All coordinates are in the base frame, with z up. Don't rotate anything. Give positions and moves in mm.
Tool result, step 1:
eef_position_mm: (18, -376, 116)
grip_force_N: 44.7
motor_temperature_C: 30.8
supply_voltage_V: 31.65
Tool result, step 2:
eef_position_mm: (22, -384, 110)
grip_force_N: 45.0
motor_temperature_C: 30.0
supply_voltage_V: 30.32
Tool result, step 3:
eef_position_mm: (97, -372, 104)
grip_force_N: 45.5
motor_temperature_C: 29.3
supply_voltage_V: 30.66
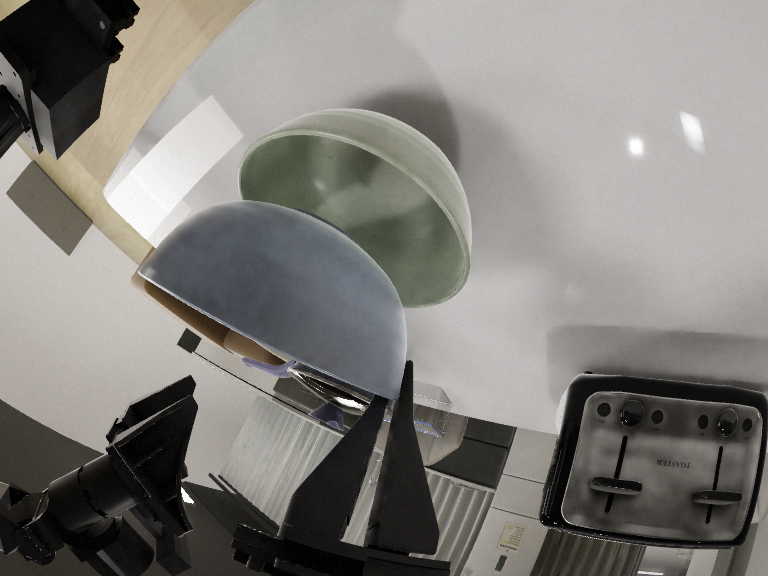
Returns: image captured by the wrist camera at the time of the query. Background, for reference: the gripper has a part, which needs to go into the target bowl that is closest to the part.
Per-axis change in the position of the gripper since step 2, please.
(75, 12, -6)
